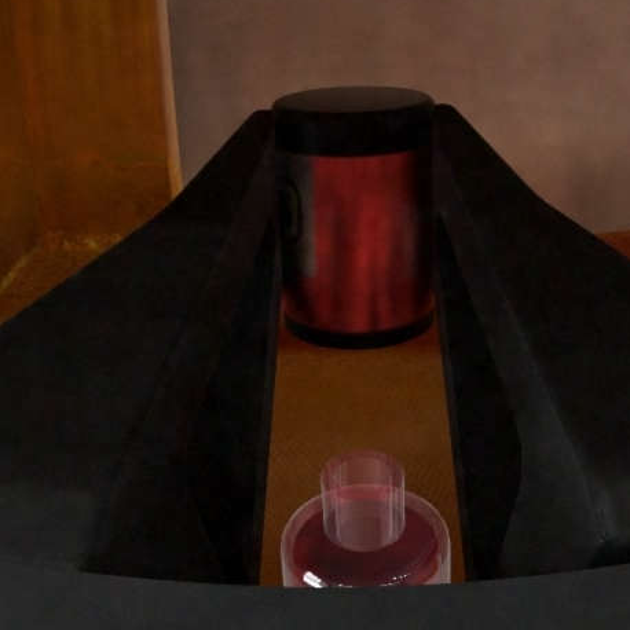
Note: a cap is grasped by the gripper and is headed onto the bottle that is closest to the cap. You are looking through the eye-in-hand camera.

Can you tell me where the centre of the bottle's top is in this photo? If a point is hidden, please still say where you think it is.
(362, 474)
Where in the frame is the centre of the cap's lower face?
(359, 316)
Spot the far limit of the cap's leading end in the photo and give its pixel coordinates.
(357, 287)
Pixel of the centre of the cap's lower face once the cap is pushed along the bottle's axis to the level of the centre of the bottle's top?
(365, 475)
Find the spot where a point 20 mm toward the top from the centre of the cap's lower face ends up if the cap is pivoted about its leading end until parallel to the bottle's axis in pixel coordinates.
(353, 187)
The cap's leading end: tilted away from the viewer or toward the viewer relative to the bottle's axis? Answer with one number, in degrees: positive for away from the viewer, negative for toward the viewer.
-5
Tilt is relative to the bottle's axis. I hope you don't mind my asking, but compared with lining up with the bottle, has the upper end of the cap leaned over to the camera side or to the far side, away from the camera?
Far side
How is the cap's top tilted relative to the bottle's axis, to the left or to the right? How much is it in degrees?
1° right
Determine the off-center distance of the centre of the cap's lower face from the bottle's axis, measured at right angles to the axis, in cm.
0.06
